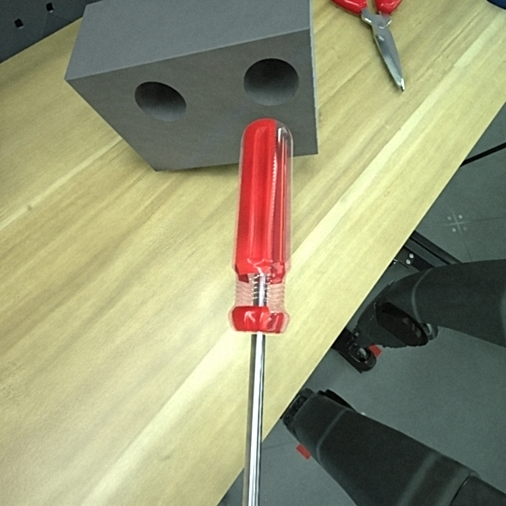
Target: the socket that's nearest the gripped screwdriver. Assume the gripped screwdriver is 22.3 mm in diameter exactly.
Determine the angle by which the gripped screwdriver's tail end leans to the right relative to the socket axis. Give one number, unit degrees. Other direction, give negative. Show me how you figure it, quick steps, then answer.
Leading end at [267, 131]
50 mm back along its center line: [262, 239]
If it were straight, that would be at [262, 239]
The difference has a component of 0.3 px to the left
At about 2.6 px/mm, that's 0.3 / 2.6 = 0.1 mm
Its tail end leans asin(0.1 / 50) = 0° that way
Answer: 0
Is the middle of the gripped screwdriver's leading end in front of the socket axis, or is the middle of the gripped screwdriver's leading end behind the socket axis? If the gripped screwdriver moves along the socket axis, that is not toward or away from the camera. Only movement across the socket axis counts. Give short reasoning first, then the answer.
Leading end at [267, 131], socket at [271, 84]
Gap along the axis ≈ 18.7 mm
Pushed straight in, it lands at [268, 97]
Its miss has a component of 13.5 px away from the viewer
Scale that way ≈ 1.86 px/mm
Offset = 13.5 / 1.86 = 7.3 mm
Answer: Behind
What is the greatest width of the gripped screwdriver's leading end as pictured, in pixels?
42
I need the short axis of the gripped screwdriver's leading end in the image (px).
30
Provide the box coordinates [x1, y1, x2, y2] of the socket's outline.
[243, 58, 298, 105]
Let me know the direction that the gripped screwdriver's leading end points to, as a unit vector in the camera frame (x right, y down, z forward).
[0.05, -0.95, 0.30]
